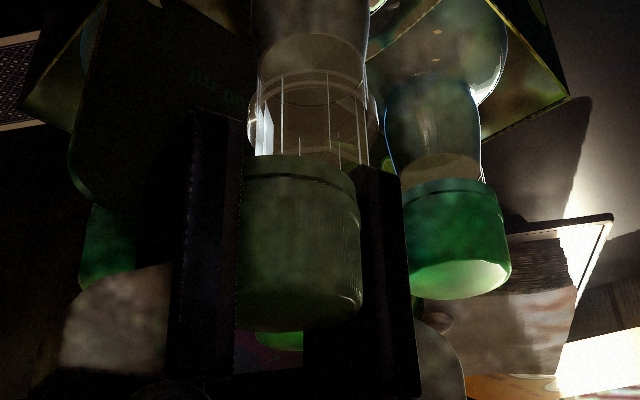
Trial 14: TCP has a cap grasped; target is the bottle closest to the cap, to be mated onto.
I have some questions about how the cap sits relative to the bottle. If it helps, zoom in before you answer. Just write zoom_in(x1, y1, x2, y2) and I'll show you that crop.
zoom_in(150, 50, 460, 360)
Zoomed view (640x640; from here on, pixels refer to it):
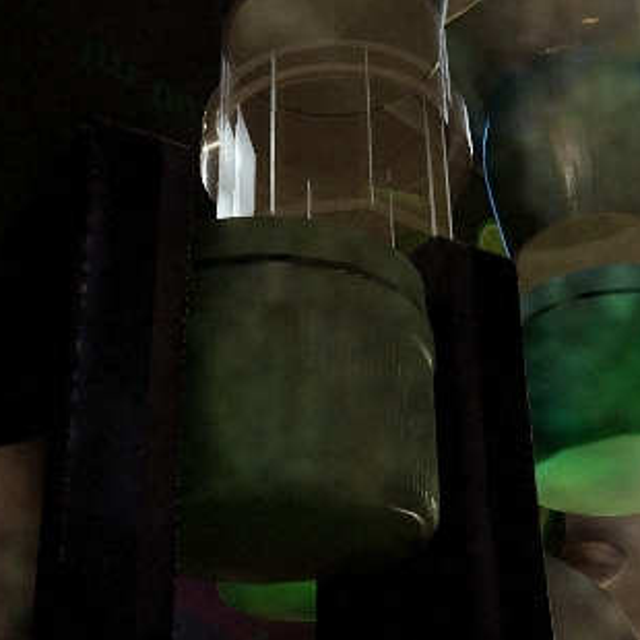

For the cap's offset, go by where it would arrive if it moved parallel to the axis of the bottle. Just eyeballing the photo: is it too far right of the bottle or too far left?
It's too far left.

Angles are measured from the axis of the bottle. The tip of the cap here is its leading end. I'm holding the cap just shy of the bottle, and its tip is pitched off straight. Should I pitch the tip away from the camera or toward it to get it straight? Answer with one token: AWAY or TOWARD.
AWAY

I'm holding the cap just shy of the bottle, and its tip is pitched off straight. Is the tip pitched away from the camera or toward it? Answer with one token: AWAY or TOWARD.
TOWARD

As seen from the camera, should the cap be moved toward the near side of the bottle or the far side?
far

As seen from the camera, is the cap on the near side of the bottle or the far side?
near
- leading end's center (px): [267, 296]
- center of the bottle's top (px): [338, 269]
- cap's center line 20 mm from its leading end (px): [266, 542]
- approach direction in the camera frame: [-0.03, -0.85, 0.52]
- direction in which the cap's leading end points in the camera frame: [-0.03, -0.89, 0.46]

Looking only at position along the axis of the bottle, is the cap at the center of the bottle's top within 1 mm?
no
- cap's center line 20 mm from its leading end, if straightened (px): [264, 536]
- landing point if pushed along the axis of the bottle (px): [267, 246]
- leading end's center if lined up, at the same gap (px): [340, 318]
